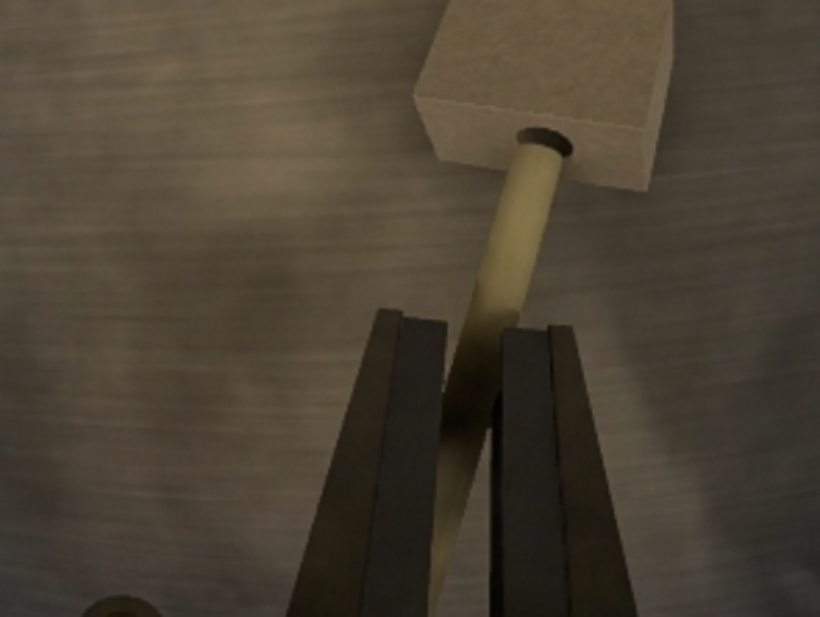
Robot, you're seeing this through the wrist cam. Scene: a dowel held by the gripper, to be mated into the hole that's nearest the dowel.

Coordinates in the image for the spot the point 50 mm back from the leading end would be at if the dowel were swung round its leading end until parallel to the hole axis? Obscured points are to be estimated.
(468, 400)

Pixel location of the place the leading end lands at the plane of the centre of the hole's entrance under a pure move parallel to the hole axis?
(540, 148)

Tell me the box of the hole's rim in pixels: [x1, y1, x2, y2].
[516, 126, 573, 159]

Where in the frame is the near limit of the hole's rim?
(549, 128)

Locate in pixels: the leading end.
(539, 152)

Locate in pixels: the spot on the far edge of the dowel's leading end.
(537, 160)

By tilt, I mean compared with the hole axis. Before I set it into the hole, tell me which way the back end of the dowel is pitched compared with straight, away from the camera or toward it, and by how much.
Away from the camera by 8°

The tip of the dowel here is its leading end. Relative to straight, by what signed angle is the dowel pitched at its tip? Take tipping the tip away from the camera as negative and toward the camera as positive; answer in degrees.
+8°

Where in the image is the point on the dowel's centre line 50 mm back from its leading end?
(466, 406)

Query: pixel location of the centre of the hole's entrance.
(544, 143)

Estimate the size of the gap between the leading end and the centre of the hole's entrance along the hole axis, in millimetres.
1 mm

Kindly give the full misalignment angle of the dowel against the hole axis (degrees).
8 degrees
